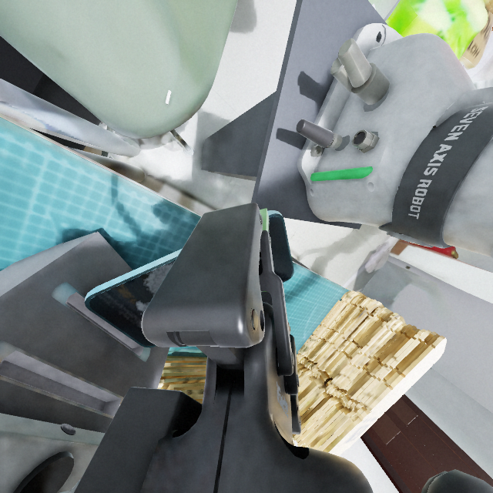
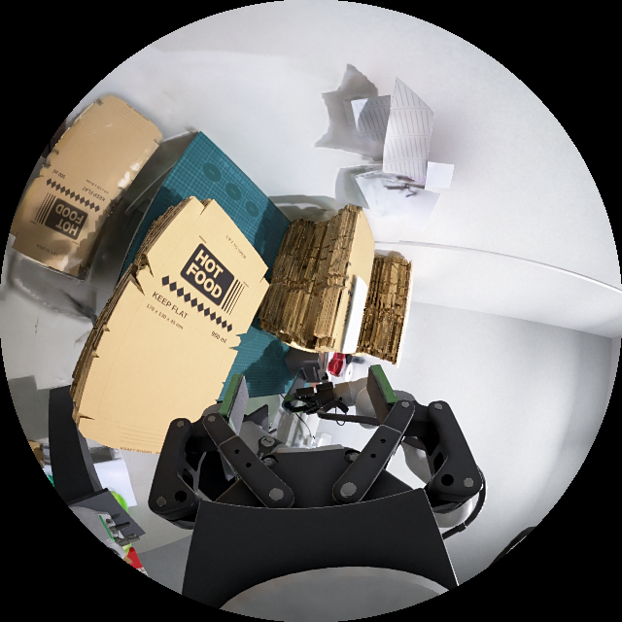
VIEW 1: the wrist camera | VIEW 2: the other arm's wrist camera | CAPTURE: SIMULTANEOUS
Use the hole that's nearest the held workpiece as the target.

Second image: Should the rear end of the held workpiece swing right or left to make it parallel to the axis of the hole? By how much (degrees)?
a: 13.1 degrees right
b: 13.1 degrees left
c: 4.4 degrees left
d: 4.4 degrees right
a

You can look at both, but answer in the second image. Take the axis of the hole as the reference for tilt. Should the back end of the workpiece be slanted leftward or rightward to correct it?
It should be slanted rightward.
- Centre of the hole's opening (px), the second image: [304, 373]
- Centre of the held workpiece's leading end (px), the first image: [118, 326]
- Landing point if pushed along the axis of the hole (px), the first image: [115, 326]
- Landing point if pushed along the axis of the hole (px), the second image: [303, 373]
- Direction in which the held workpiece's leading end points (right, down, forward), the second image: [0.36, -0.63, 0.69]

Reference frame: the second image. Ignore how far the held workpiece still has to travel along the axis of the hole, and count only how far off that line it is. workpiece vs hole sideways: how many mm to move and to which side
3.4 mm, right

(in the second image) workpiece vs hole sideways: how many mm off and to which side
3.4 mm, left
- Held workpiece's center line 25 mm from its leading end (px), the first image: [146, 312]
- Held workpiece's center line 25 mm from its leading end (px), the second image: [301, 378]

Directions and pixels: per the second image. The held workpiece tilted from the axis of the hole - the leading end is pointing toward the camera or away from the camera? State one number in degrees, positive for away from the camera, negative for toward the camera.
-5.3

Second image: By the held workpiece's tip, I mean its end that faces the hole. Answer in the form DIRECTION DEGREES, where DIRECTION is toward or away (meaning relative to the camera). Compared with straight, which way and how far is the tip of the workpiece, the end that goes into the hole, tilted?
toward 5.3

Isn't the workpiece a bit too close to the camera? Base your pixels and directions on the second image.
Yes

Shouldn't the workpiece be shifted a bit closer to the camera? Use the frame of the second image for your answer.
No
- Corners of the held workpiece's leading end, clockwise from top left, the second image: [300, 368], [302, 368], [306, 379], [304, 378]
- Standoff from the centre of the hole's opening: 2.4 mm
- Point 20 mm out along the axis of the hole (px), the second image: [303, 377]
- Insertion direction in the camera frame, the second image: [0.13, -0.62, 0.78]

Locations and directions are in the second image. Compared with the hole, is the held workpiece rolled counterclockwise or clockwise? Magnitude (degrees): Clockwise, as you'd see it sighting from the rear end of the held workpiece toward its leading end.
1.9 degrees counterclockwise

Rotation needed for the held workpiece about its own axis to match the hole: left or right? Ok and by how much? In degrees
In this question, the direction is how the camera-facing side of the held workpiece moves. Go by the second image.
1.9 degrees right
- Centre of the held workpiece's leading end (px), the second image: [303, 373]
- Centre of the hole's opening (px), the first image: [111, 328]

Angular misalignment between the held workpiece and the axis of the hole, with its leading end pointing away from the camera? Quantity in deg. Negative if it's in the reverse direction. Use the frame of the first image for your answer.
-9.2

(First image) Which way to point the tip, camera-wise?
Away from the camera.

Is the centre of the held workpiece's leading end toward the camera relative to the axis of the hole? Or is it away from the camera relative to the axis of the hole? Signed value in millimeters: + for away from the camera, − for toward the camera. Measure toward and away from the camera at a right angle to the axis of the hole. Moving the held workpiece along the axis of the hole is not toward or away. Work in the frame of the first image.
3.6

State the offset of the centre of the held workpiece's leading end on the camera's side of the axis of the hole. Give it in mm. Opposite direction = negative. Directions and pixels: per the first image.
-3.6

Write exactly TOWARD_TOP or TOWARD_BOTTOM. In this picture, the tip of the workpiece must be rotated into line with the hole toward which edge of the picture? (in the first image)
TOWARD_TOP

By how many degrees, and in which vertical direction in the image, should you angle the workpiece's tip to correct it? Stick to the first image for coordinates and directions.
10.8° up
